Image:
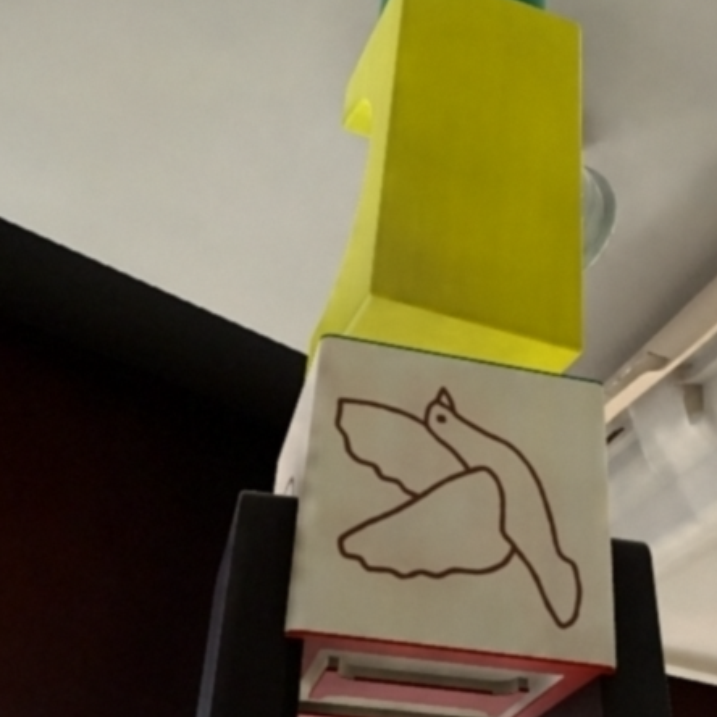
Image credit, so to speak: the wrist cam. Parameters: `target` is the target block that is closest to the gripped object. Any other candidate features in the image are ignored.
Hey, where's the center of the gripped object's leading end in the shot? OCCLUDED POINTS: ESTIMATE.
(431, 423)
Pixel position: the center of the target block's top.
(437, 377)
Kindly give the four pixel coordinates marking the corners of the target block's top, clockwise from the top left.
(369, 294), (587, 352), (491, 443), (300, 399)
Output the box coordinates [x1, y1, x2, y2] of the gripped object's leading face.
[277, 331, 606, 496]
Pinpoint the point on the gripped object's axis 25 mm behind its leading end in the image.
(419, 646)
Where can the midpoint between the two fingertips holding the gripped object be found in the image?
(423, 555)
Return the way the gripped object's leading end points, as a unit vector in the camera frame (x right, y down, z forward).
[0.02, -0.84, 0.54]
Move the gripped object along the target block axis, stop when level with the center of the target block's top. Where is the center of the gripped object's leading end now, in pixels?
(439, 294)
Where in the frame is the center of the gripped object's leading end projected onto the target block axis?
(429, 496)
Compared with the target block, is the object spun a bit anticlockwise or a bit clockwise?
anticlockwise
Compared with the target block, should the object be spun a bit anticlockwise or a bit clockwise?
clockwise
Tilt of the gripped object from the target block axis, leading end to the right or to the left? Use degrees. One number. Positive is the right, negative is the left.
-1
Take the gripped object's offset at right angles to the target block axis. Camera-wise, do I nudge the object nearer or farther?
farther
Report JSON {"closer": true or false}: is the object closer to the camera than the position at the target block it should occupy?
{"closer": true}
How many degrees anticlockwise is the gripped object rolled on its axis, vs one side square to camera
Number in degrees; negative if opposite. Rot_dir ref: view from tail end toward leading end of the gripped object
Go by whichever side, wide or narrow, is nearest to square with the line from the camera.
-13
